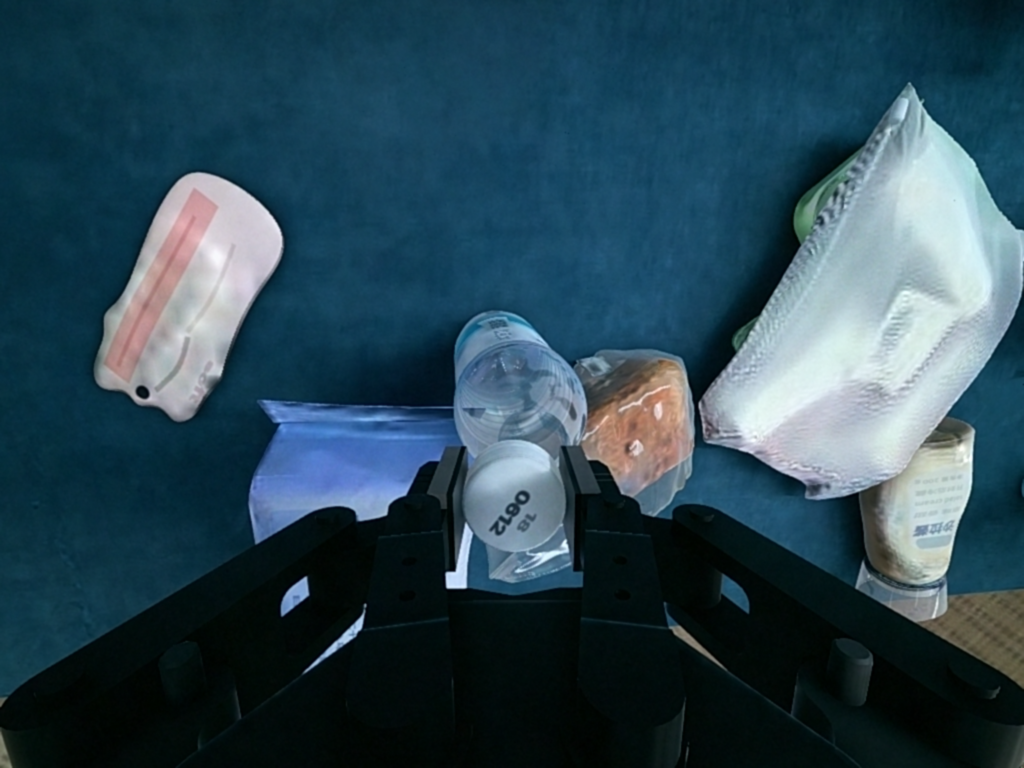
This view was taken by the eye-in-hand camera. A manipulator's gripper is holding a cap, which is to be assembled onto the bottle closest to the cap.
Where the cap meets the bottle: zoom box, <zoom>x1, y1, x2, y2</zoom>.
<zoom>410, 340, 620, 550</zoom>
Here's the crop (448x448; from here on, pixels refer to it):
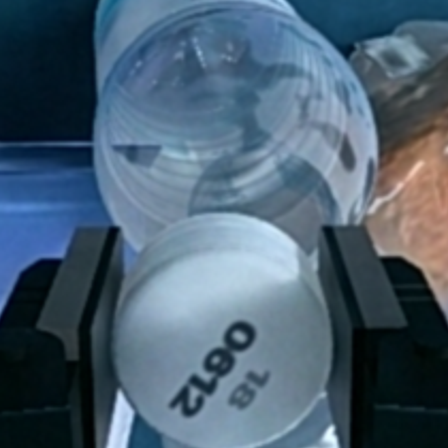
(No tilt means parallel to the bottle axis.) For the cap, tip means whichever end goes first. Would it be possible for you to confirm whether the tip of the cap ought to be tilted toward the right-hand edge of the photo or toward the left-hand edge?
It ought to be tilted toward the left-hand edge.
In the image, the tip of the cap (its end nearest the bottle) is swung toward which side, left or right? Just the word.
right
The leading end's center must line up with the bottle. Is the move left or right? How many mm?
10.9 mm right
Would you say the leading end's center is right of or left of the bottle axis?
Left
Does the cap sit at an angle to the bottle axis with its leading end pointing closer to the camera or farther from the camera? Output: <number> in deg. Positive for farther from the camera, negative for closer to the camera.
7
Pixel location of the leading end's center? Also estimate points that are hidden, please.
[221, 305]
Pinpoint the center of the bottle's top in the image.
[276, 251]
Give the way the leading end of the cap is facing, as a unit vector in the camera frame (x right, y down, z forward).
[0.00, -0.22, 0.98]
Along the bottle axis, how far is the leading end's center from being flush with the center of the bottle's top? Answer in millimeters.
12.0 mm
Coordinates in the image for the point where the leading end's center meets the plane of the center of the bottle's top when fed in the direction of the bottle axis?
[211, 269]
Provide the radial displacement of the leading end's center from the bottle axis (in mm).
10.9
